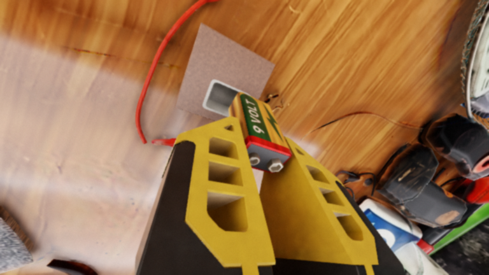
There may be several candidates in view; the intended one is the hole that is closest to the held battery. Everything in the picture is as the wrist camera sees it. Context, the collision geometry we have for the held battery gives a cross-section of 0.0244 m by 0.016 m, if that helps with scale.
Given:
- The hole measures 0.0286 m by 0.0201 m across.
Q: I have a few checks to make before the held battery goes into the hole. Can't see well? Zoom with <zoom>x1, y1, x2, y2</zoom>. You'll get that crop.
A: <zoom>160, 40, 300, 180</zoom>
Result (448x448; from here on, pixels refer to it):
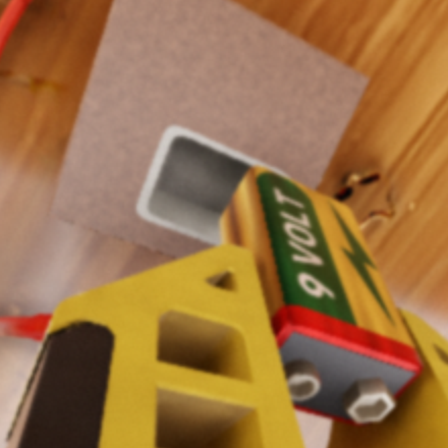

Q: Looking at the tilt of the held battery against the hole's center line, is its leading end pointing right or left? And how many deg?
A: Right, 7 degrees

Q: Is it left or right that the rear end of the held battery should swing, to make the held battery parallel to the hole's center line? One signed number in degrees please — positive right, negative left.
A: 7

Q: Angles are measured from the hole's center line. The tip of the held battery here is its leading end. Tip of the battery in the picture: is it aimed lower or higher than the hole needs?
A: higher

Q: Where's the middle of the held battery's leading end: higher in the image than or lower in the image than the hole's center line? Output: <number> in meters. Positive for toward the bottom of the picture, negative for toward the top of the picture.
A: -0.0015

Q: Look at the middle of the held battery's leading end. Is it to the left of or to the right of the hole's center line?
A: Right

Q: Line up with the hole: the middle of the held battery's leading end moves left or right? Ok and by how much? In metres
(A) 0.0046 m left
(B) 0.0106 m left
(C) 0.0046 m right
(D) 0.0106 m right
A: B

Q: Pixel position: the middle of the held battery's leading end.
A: (285, 216)

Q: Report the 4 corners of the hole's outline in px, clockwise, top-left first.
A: (174, 131), (284, 179), (251, 251), (143, 212)

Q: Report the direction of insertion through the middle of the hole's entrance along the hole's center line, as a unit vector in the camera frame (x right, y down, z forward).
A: [-0.25, -0.45, 0.86]

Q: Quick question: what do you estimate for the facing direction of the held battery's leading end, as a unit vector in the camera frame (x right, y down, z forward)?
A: [-0.13, -0.65, 0.75]

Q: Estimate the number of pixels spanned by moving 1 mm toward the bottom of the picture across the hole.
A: 4.1

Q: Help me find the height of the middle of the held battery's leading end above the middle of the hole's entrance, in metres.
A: 0.0244 m

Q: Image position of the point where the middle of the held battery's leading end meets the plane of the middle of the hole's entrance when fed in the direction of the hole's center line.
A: (258, 186)

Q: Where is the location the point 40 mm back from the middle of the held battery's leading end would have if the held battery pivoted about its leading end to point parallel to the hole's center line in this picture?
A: (363, 301)

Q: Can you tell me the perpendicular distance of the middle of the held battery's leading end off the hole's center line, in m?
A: 0.0107 m
